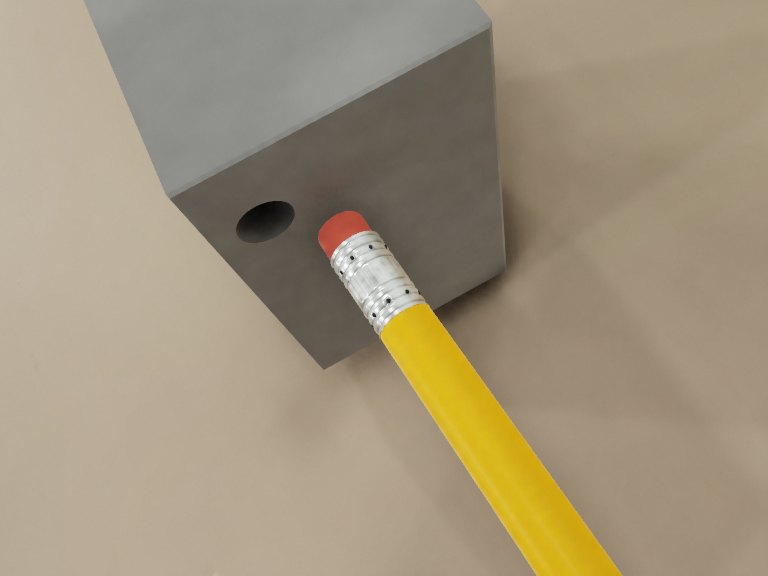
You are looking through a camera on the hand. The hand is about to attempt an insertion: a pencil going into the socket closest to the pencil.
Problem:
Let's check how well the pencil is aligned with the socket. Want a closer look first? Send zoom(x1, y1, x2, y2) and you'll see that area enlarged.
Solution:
zoom(110, 100, 490, 480)
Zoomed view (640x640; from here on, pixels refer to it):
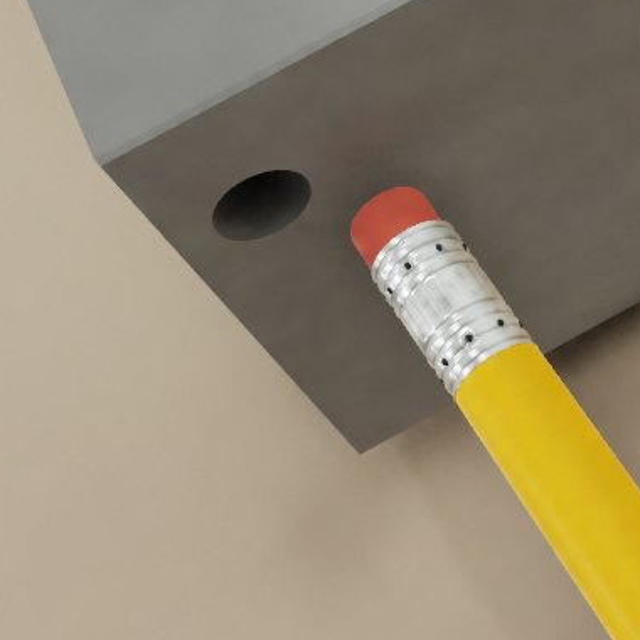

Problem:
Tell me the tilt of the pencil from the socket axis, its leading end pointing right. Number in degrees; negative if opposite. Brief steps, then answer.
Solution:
Leading end at [384, 212]
30 mm back along its center line: [599, 526]
If it were straight, that would be at [569, 545]
The difference has a component of 35.4 px right
At about 14.84 px/mm, that's 35.4 / 14.84 = 2.4 mm
Its back end leans asin(2.4 / 30) = 5° that way, so its leading end points left
Final answer: -5

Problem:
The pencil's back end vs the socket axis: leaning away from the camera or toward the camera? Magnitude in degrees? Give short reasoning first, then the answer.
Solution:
If it were straight, the pencil would be seen about 58° from end-on
It's seen about 58° from end-on
Its back end leans 58 - 58 = 0°
Final answer: 0°

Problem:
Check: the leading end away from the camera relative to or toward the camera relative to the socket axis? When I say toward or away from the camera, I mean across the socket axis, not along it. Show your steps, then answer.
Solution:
Leading end at [384, 212], socket at [262, 206]
Gap along the axis ≈ 6.3 mm
Pushed straight in, it lands at [352, 154]
Its miss has a component of 4.8 px toward the camera
Scale that way ≈ 7.22 px/mm
Offset = 4.8 / 7.22 = 0.7 mm
Final answer: toward

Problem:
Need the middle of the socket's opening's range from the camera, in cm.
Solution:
9.6 cm

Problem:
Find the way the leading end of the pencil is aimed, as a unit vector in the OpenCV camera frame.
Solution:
[-0.51, -0.74, 0.43]
